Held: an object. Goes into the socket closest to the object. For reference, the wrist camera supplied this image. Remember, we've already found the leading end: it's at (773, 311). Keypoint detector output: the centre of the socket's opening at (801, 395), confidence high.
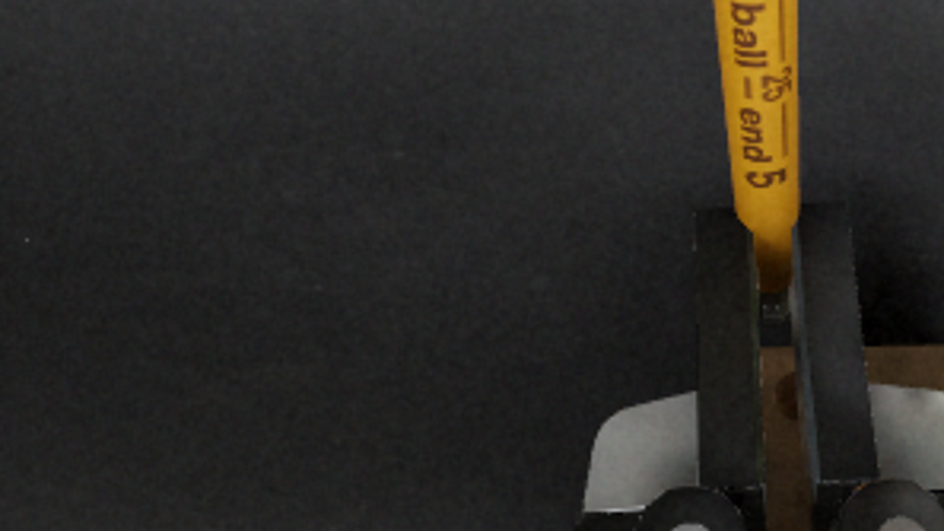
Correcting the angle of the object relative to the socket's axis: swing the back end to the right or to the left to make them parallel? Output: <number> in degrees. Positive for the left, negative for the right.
3

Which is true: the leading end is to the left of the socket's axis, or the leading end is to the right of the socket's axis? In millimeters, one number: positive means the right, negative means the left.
-2.3

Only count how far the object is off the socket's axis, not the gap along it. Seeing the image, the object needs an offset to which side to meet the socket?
The right
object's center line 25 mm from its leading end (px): (766, 209)
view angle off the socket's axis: 25°
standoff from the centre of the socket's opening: 32.5 mm
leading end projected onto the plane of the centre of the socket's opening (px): (789, 405)
